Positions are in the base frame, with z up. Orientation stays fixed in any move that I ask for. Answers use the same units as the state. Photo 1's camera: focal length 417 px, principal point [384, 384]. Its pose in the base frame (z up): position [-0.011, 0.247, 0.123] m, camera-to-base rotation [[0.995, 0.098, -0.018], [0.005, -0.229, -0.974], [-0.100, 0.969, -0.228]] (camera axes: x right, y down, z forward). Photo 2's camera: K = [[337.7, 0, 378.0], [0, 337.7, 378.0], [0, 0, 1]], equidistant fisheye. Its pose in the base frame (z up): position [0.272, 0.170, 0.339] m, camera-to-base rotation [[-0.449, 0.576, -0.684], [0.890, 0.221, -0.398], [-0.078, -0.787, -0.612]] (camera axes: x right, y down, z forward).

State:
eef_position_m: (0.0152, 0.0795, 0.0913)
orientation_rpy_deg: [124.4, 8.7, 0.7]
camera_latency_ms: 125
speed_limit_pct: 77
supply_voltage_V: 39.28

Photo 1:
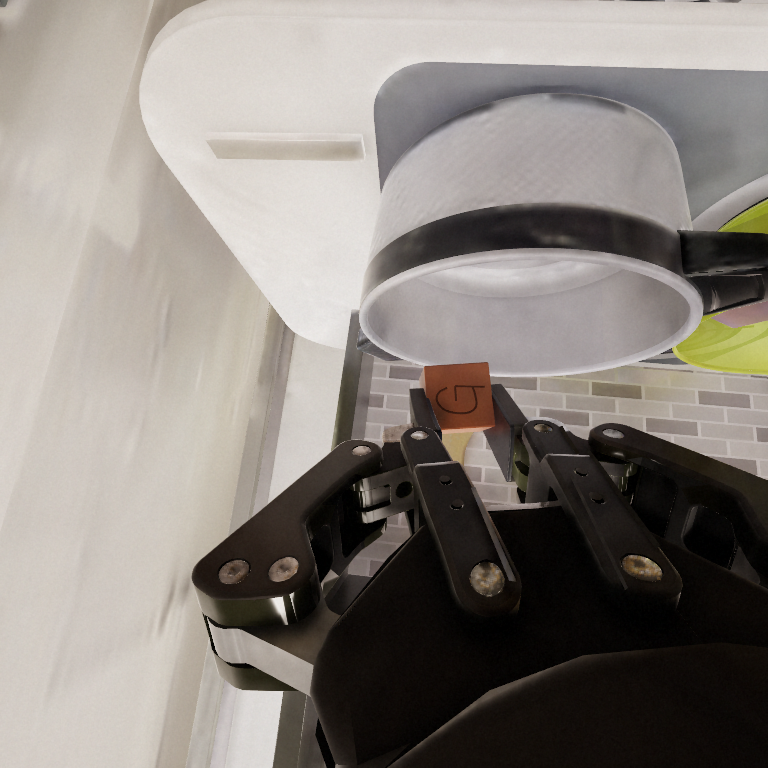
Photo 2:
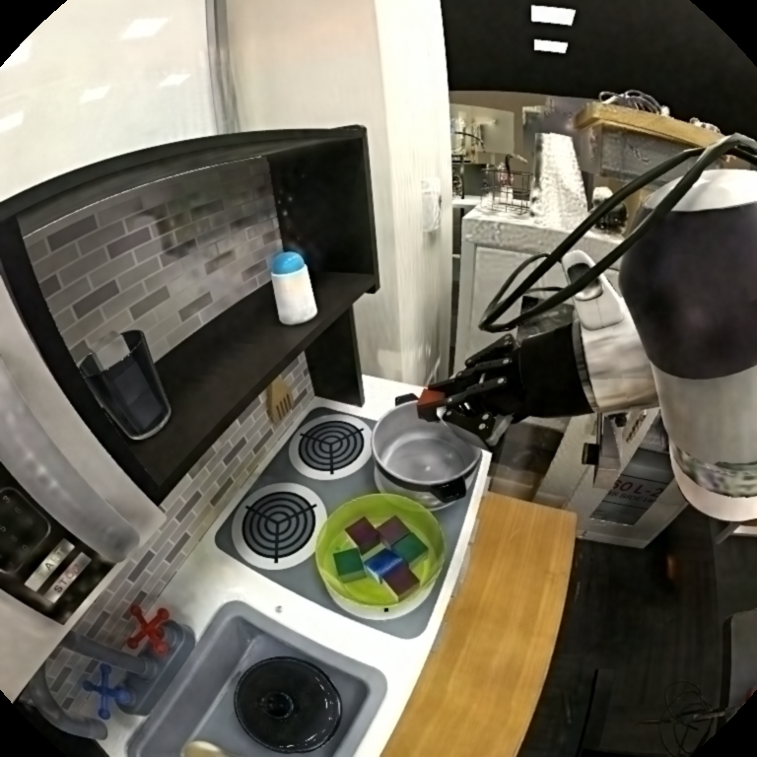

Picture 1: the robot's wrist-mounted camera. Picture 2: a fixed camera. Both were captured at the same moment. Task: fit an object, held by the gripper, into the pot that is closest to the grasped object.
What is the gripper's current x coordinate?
0.0152
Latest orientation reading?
[124.4, 8.7, 0.7]
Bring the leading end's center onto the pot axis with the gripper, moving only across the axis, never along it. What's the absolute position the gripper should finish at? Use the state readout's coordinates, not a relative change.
(0.0381, 0.0822, 0.0913)
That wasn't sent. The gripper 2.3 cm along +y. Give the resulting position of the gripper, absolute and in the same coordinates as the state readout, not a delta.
(0.0152, 0.1025, 0.0913)
